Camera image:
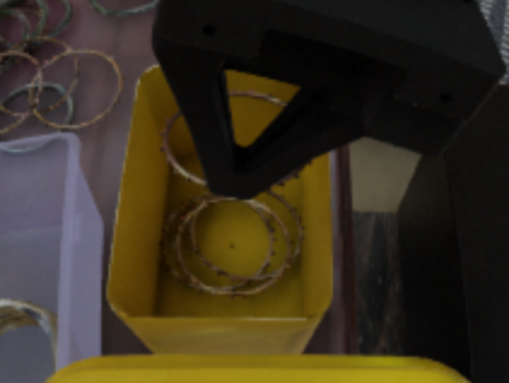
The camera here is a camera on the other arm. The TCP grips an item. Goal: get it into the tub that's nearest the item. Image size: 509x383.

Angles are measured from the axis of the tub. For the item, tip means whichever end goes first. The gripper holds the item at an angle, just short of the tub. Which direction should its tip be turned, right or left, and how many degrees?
Right, 3 degrees

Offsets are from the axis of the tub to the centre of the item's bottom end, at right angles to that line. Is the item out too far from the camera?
Yes

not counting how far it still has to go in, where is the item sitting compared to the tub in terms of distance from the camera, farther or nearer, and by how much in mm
farther, 1.8 mm

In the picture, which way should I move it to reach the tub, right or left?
left

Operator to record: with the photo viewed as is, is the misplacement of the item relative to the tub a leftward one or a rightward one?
Rightward

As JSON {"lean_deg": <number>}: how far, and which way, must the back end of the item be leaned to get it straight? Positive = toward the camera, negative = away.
{"lean_deg": 10}

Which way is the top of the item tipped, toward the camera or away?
away

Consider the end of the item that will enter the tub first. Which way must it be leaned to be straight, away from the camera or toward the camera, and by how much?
Away from the camera, 10°
